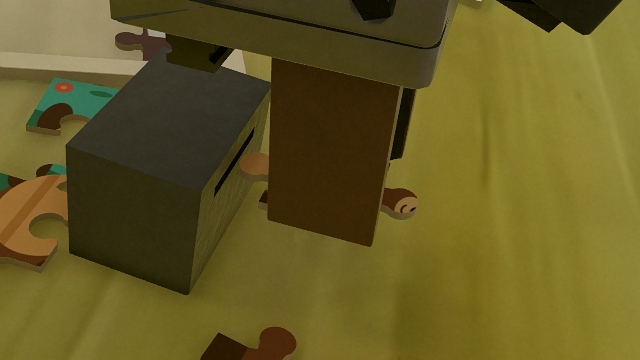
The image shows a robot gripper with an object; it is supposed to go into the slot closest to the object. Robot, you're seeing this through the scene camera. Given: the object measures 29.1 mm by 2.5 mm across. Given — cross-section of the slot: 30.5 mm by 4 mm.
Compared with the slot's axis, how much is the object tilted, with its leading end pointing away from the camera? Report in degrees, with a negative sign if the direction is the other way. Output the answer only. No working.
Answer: 4
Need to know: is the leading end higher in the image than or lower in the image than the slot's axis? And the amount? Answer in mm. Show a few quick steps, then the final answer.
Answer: Leading end at (240, 162), slot at (235, 160)
Gap along the axis ≈ 1.5 mm
Pushed straight in, it lands at (235, 161)
Its miss has a component of 0.5 px toward the bottom of the picture
Scale that way ≈ 3.62 px/mm
Offset = 0.5 / 3.62 = 0.1 mm
Answer: Lower, 0.1 mm
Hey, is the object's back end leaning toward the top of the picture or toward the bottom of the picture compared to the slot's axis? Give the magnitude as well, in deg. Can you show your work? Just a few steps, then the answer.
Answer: Leading end at (240, 162)
50 mm back along its center line: (417, 208)
If it were straight, that would be at (412, 221)
The difference has a component of 14.3 px toward the top of the picture
At about 3.73 px/mm, that's 14.3 / 3.73 = 3.8 mm
Its back end leans asin(3.8 / 50) = 4° that way, so its leading end points toward the bottom of the picture
Answer: Up, 4 degrees
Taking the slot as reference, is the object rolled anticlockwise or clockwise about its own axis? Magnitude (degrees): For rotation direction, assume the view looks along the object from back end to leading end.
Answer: Anticlockwise, 1 degree
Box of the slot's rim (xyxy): [213, 125, 254, 198]
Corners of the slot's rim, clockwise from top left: (254, 125), (253, 136), (213, 198), (214, 187)
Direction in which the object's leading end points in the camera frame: [-0.96, -0.24, 0.16]
